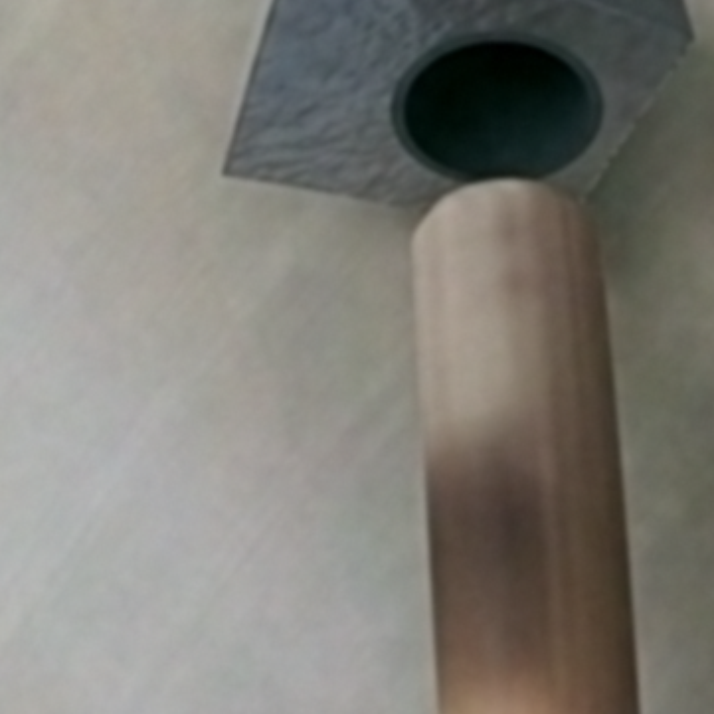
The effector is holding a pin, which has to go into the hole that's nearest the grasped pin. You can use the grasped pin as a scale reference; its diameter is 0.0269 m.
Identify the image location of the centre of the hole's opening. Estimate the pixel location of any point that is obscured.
x=497, y=112
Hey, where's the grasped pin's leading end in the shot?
x=504, y=217
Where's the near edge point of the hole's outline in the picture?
x=493, y=41
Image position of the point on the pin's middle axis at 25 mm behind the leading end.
x=515, y=366
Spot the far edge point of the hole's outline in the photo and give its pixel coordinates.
x=500, y=177
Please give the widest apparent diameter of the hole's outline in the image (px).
188
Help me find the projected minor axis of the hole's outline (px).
136
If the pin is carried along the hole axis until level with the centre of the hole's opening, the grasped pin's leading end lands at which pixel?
x=500, y=135
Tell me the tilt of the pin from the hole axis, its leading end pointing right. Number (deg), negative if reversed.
-1
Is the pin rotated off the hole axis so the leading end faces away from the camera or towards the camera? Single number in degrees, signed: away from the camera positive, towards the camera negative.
-17
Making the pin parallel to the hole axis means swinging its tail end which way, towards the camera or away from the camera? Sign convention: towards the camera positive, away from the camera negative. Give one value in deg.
17
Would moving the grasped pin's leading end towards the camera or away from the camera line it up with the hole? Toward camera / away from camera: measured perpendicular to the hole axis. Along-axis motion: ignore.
Towards
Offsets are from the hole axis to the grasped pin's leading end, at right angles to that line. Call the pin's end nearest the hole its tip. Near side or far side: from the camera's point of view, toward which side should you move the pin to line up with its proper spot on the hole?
Near side
